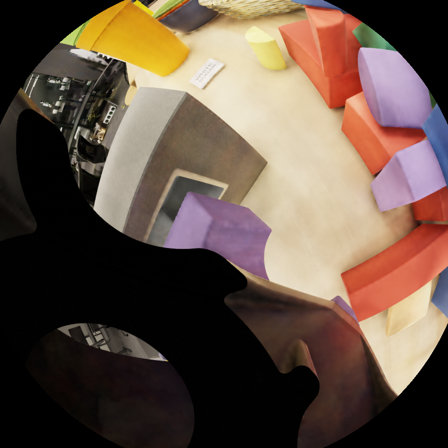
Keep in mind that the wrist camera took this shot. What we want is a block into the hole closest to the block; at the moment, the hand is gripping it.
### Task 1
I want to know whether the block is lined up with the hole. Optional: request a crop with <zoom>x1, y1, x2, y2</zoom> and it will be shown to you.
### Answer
<zoom>110, 110, 310, 310</zoom>
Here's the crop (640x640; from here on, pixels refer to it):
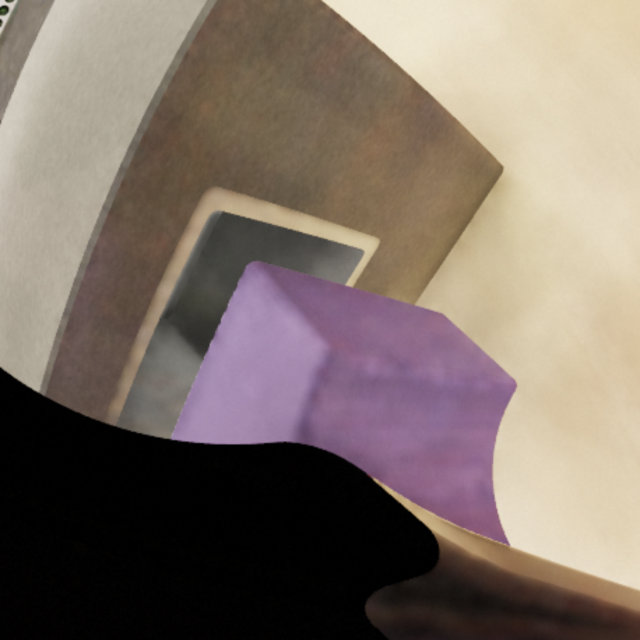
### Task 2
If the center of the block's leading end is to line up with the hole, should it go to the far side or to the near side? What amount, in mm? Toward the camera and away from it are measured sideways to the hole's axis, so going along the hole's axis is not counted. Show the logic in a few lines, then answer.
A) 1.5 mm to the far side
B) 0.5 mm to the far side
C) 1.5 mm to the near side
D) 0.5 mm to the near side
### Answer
Leading end at [296, 401], hole at [241, 343]
Gap along the axis ≈ 15.0 mm
Pushed straight in, it lands at [237, 340]
Its miss has a component of 5.3 px to the near side
Scale that way ≈ 3.42 px/mm
Offset = 5.3 / 3.42 = 1.5 mm
=> A
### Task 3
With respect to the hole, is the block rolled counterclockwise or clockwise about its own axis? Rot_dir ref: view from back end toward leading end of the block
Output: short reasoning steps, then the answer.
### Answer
Across its leading end, its midline runs from [245, 493] to [361, 285]
Matched to the hole, that would run from [240, 493] to [366, 287]
So it's rolled about 3° counterclockwise
=> Counterclockwise
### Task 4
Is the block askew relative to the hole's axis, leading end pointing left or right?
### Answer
Right
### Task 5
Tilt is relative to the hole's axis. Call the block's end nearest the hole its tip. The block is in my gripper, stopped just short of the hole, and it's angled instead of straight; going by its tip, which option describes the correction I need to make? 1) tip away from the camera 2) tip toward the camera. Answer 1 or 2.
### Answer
2
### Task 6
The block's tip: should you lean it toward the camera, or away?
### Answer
toward
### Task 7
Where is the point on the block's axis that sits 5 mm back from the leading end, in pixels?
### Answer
[311, 424]
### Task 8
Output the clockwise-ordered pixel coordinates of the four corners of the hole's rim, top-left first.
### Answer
[212, 208], [367, 249], [261, 423], [105, 451]
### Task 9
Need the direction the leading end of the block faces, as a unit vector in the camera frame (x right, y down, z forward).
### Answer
[-0.52, -0.60, 0.61]
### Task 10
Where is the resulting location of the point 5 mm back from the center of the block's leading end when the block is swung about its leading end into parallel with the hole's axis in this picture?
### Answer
[318, 424]
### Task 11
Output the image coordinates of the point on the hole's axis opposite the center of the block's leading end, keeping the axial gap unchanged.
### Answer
[300, 403]
